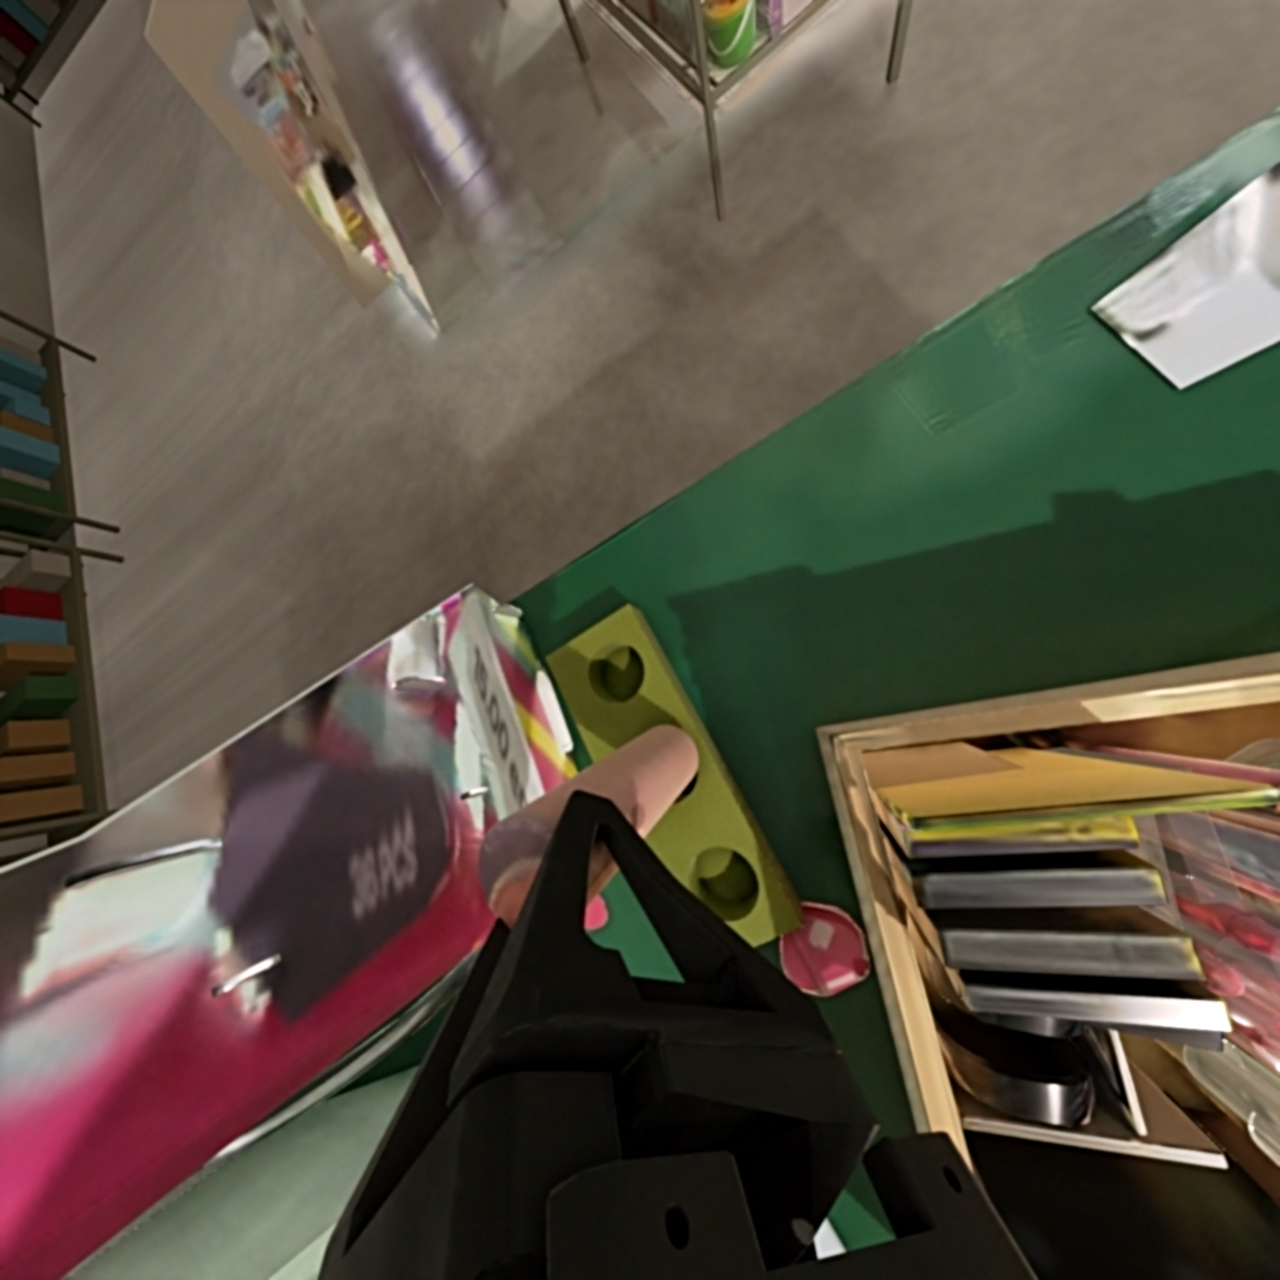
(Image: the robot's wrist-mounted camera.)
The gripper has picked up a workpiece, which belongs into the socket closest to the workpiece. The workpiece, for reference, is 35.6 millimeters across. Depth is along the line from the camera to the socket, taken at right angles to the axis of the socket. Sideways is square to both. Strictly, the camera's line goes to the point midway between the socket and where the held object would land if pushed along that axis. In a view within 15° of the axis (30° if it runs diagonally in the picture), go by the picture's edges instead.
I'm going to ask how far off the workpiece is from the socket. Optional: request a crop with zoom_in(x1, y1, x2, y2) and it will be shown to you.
zoom_in(560, 700, 720, 860)
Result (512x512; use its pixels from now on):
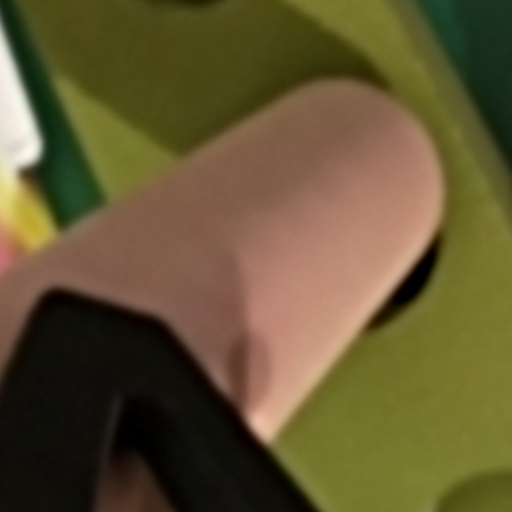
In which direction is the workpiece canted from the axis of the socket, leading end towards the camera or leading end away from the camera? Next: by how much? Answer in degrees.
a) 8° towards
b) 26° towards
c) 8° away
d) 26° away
a
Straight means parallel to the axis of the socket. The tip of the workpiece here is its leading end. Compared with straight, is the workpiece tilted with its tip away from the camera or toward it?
It's tilted with its tip toward the camera.
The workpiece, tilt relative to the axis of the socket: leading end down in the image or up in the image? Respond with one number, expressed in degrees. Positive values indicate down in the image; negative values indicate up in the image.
-5
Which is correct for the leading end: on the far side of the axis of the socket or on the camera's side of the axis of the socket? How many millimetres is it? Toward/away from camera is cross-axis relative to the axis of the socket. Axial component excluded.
camera's side, 8.2 mm
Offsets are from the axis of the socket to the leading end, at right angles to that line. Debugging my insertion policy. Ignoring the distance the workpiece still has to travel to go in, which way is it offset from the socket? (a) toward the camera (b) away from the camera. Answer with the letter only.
a
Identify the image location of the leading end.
(346, 178)
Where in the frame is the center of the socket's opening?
(337, 224)
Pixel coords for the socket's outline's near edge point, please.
(424, 174)
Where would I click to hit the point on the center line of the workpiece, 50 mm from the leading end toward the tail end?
(235, 274)
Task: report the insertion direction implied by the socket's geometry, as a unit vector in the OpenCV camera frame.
[0.32, 0.13, 0.94]
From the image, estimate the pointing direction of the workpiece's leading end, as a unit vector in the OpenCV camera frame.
[0.38, -0.02, 0.92]
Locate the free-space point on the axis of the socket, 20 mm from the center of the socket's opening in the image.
(306, 244)
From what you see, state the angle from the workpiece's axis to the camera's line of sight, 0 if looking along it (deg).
25°
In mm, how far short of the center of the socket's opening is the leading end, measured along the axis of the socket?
7.8 mm
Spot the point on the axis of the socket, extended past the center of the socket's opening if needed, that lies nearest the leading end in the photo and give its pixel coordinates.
(326, 232)
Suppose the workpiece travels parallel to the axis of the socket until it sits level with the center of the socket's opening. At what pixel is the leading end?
(357, 172)
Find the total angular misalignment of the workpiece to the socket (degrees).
9°
